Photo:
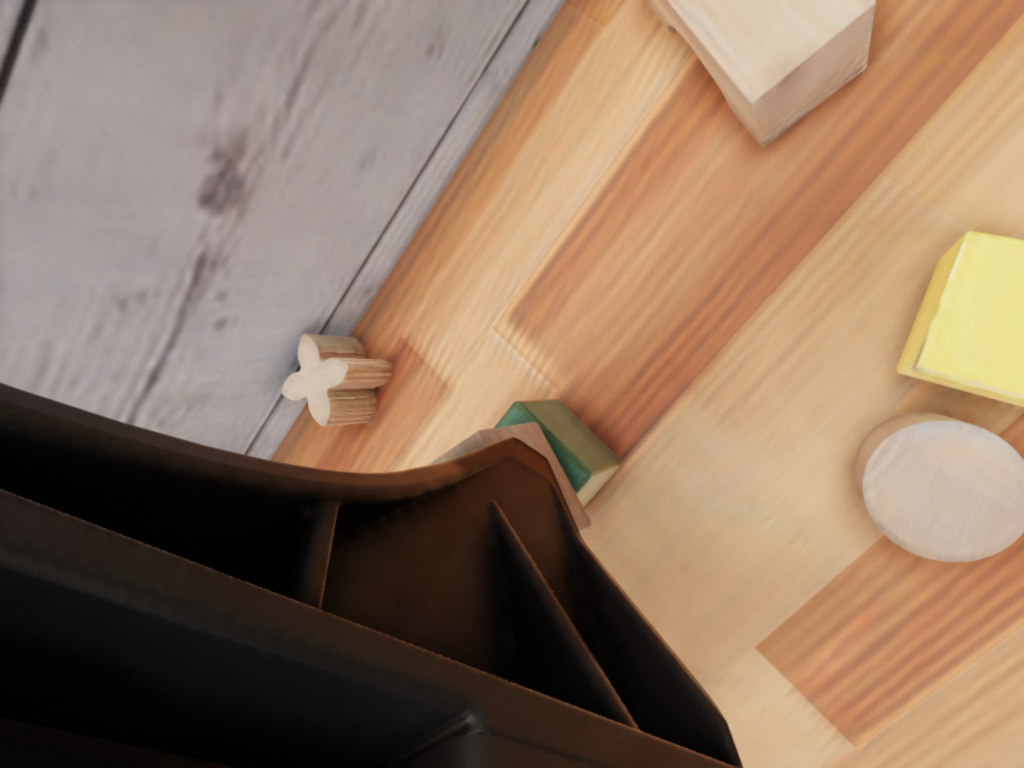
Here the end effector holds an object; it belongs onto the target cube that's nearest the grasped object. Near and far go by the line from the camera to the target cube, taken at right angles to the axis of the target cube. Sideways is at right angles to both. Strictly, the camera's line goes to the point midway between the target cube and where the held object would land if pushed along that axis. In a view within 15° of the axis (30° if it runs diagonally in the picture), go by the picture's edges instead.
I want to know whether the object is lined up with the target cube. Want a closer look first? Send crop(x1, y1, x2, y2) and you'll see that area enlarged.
crop(360, 310, 710, 660)
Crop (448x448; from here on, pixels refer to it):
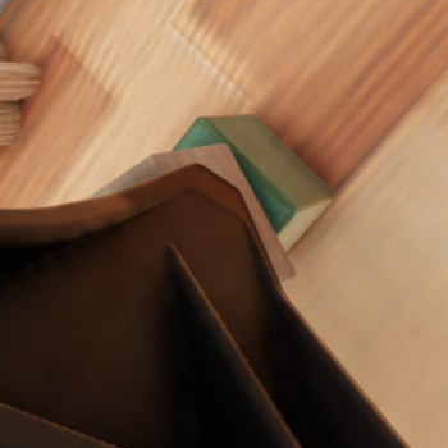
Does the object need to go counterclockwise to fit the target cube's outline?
Yes
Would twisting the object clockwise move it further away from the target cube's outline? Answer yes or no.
Yes
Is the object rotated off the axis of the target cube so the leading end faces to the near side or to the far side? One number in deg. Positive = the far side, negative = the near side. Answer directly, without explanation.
-1
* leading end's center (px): (205, 240)
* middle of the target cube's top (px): (205, 209)
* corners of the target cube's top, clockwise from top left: (197, 113), (297, 211), (214, 306), (124, 207)
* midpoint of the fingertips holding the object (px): (150, 227)
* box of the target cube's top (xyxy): [124, 113, 297, 306]
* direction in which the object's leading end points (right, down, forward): [0.48, -0.01, 0.88]
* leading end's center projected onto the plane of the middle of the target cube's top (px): (217, 235)
